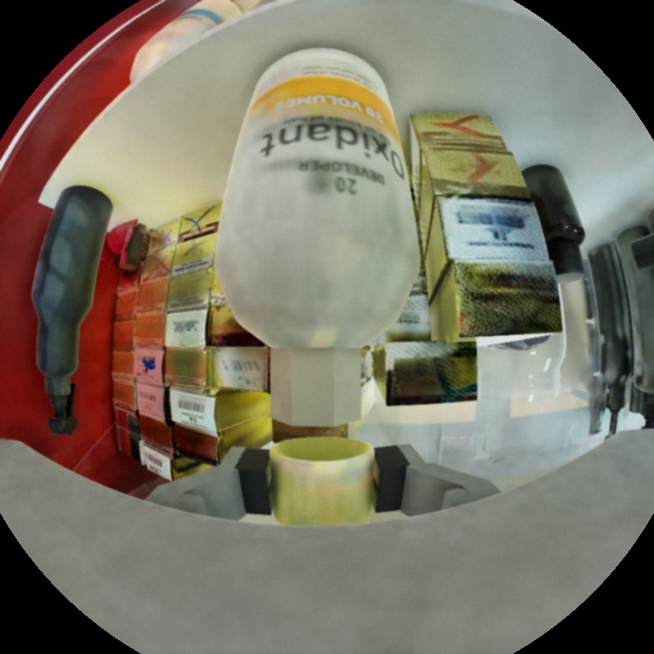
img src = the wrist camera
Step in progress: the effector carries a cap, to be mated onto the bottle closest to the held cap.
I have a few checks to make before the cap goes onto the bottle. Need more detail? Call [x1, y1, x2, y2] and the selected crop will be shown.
[210, 350, 390, 530]
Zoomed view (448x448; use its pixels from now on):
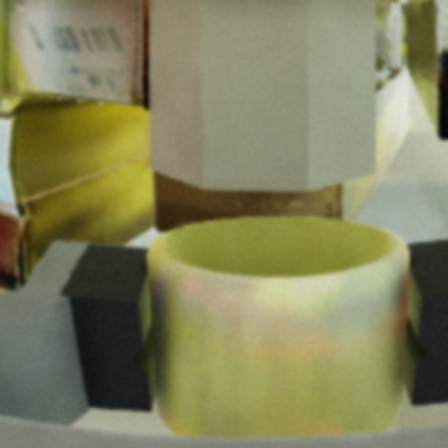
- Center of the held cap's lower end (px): (278, 242)
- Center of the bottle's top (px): (265, 163)
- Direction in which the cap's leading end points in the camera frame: [-0.01, -0.98, 0.19]
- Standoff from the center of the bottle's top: 11.1 mm
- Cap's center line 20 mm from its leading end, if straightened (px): (279, 370)
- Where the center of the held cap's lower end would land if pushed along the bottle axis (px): (277, 160)
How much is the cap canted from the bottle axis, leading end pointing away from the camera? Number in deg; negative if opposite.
+5
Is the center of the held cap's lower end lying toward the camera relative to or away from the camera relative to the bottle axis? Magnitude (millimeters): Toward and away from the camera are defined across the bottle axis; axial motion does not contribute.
Away, 1.8 mm
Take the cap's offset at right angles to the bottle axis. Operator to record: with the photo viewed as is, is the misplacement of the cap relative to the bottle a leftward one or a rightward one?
Rightward
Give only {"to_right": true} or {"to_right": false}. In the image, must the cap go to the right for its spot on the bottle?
{"to_right": false}
